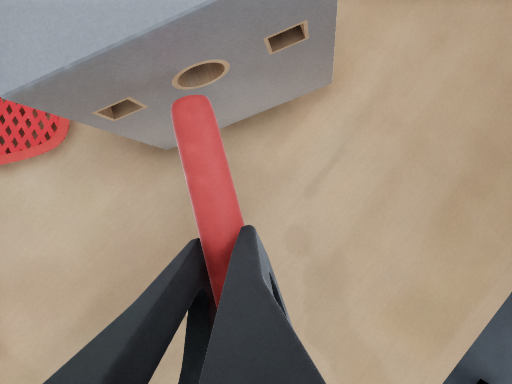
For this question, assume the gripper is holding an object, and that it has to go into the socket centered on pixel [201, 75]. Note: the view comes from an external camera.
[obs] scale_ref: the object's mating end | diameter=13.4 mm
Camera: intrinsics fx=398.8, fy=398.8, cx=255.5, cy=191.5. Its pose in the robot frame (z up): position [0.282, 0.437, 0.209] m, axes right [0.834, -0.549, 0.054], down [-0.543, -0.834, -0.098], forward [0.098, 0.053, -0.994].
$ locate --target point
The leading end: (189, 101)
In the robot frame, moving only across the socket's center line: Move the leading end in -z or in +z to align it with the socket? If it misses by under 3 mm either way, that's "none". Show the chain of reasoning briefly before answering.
Move right ≈ 6.2 mm, along [0.97, -0.24, 0.03]
Move away from the camera ≈ 9.4 mm, along [0.03, -0.01, -1.00]
z: 6.2 × 0.03 + 9.4 × -1.0 = -9.2 mm
Answer: -z

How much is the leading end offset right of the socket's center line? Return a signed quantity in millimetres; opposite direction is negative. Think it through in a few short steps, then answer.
Leading end at (189, 101), socket at (201, 75)
Gap along the axis ≈ 10.4 mm
Pushed straight in, it lands at (178, 70)
Its miss has a component of 19.7 px left
Scale that way ≈ 3.16 px/mm
Offset = 19.7 / 3.16 = 6.2 mm
Answer: -6.2

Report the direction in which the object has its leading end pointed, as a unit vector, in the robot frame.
[0.32, 0.95, -0.01]

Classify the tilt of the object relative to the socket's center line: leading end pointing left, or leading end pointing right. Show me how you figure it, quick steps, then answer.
Leading end at (189, 101)
30 mm back along its center line: (213, 197)
If it were straight, that would be at (222, 194)
The difference has a component of 8.8 px left
At about 3.39 px/mm, that's 8.8 / 3.39 = 2.6 mm
Its back end leans asin(2.6 / 30) = 5° that way, so its leading end points right
Answer: right

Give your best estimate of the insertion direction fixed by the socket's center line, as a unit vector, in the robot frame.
[0.24, 0.97, 0.00]

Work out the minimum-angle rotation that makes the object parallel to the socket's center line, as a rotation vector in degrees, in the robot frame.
[0, 0, 5]

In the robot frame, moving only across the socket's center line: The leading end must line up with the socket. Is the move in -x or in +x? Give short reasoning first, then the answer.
Move right ≈ 6.2 mm, along [0.97, -0.24, 0.03]
Move away from the camera ≈ 9.4 mm, along [0.03, -0.01, -1.00]
x: 6.2 × 0.97 + 9.4 × 0.03 = 6.3 mm
Answer: +x

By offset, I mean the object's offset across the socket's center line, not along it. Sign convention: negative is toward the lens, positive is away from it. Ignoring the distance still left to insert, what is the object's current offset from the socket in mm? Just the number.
-9.4

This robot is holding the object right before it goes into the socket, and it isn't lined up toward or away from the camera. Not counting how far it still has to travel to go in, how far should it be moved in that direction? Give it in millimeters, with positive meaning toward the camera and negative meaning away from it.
-9.4 mm

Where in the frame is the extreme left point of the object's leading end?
(169, 106)

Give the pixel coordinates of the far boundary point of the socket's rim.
(203, 84)

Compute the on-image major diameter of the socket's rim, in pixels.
50

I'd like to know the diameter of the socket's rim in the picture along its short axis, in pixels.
20

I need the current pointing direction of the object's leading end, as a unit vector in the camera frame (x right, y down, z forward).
[-0.25, -0.96, 0.09]

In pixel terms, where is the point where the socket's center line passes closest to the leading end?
(211, 104)
